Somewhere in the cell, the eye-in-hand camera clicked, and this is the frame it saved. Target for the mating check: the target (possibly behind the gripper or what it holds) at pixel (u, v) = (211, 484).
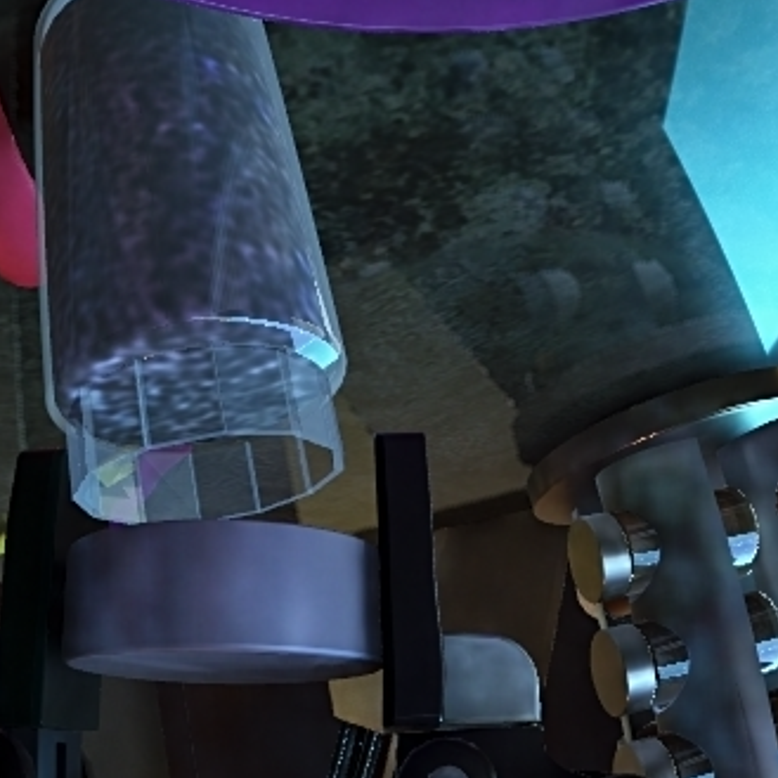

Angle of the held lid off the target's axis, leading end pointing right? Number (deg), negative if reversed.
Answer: 10
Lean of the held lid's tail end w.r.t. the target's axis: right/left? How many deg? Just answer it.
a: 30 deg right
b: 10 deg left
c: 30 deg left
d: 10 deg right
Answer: b
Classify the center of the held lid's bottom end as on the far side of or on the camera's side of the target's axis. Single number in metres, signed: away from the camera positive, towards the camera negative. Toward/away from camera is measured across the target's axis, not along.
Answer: 0.0049
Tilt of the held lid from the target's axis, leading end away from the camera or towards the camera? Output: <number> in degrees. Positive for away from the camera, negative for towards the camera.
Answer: 0
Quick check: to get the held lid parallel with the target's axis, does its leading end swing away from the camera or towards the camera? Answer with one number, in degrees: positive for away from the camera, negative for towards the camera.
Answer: 0
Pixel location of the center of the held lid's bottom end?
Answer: (225,561)
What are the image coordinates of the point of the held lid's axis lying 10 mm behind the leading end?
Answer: (224,633)
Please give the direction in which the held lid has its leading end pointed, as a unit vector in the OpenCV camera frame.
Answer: [0.01, -0.94, 0.34]
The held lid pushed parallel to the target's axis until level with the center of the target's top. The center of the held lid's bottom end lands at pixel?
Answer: (215,495)
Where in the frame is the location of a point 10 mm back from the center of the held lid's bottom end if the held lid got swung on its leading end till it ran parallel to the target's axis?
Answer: (237,633)
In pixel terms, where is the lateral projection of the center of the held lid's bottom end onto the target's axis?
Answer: (221,553)
